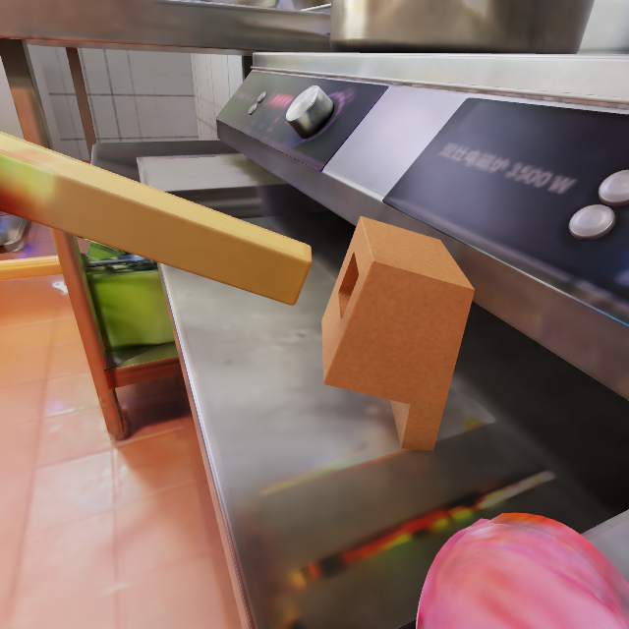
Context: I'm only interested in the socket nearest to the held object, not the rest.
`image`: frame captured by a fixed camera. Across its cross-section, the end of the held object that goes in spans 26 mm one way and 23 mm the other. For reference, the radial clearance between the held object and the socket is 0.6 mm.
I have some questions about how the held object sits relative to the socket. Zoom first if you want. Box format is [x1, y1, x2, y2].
[110, 140, 470, 500]
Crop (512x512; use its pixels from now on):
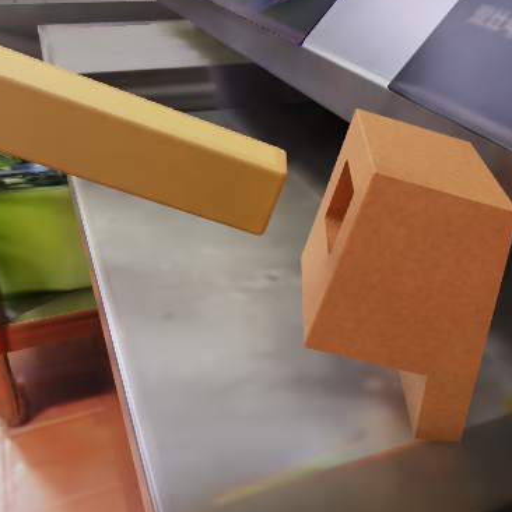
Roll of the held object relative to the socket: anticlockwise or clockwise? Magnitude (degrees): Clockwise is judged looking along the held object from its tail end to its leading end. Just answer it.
anticlockwise, 5 degrees
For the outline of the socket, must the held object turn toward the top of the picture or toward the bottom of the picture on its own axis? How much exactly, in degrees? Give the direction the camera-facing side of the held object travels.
down, 5 degrees
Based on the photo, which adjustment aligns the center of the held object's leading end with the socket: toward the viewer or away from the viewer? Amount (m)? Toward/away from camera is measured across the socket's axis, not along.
Hard to tell from this view: somewhere between 0.0090 m toward and 0.0010 m away. I'd look again from closer, or from another side.
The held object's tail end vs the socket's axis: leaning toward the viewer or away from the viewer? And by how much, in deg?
toward, 2 degrees
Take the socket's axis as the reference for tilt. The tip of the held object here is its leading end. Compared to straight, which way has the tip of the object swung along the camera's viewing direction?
Away from the camera
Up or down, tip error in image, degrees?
Down 4°
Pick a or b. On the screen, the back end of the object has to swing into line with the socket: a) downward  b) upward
a
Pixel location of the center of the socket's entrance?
[338, 206]
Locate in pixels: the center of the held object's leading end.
[276, 193]
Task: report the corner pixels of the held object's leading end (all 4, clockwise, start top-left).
[287, 150], [290, 174], [264, 238], [264, 208]
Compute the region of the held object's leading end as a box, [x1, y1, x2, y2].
[264, 150, 290, 238]
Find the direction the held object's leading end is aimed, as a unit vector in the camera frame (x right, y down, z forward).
[0.93, 0.31, 0.19]
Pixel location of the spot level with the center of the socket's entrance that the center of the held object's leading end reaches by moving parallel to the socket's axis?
[336, 209]
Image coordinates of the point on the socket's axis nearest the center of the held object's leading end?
[277, 189]
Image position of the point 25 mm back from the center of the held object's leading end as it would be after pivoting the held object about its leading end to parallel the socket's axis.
[201, 172]
